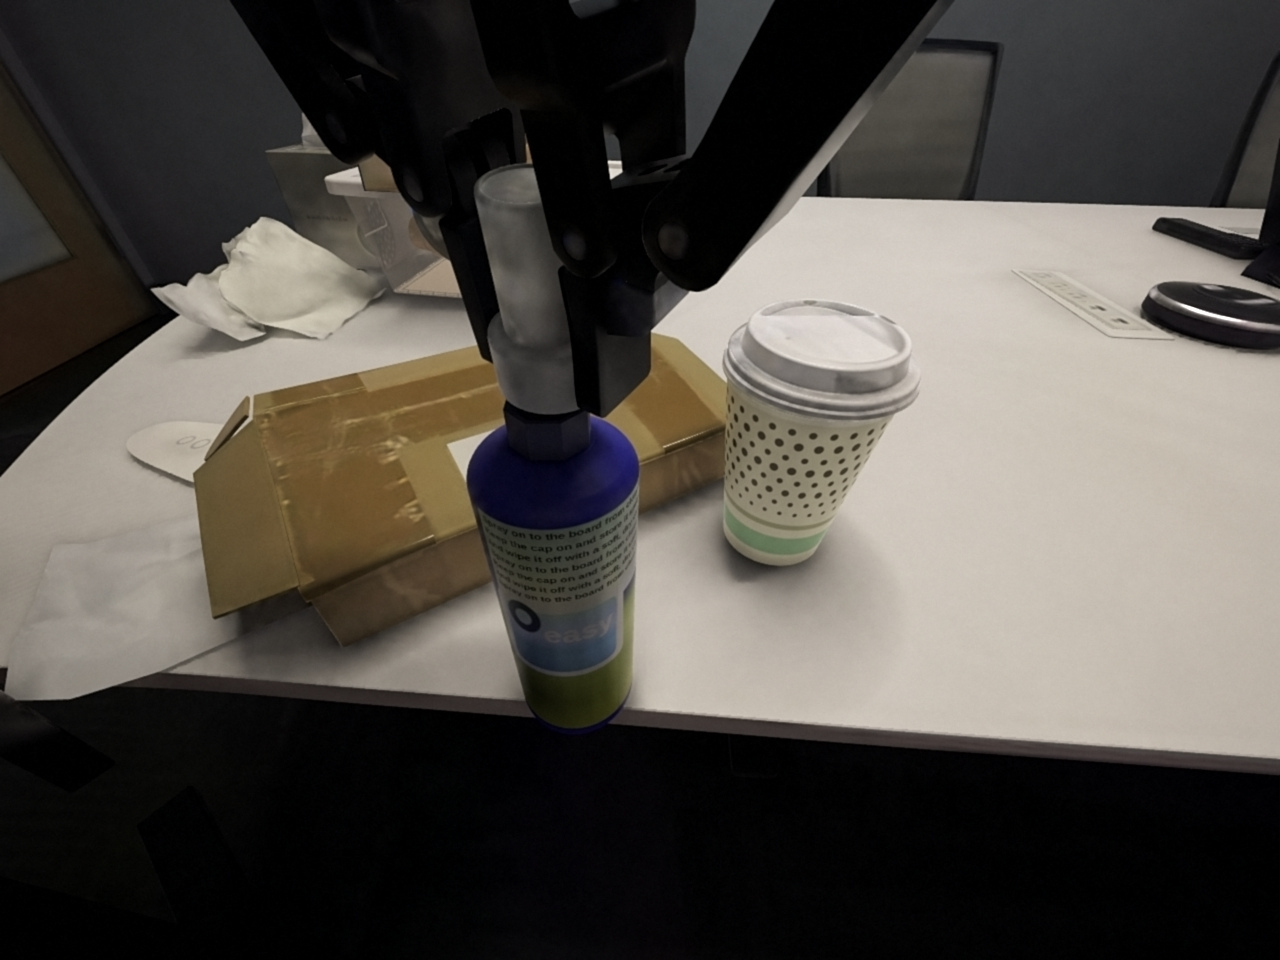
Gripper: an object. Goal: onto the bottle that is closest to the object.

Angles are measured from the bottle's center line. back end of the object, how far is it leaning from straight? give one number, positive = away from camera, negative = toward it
-11°
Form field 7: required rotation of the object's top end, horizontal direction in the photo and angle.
Right, 3°
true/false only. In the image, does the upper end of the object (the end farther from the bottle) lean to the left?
true
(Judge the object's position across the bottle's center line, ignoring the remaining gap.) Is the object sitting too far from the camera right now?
No
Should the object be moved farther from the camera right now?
Yes
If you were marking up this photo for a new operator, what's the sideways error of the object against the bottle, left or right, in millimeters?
Right, 2.9 mm
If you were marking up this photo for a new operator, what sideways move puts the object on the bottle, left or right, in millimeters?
Left, 2.9 mm
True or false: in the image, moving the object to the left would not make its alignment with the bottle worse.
True
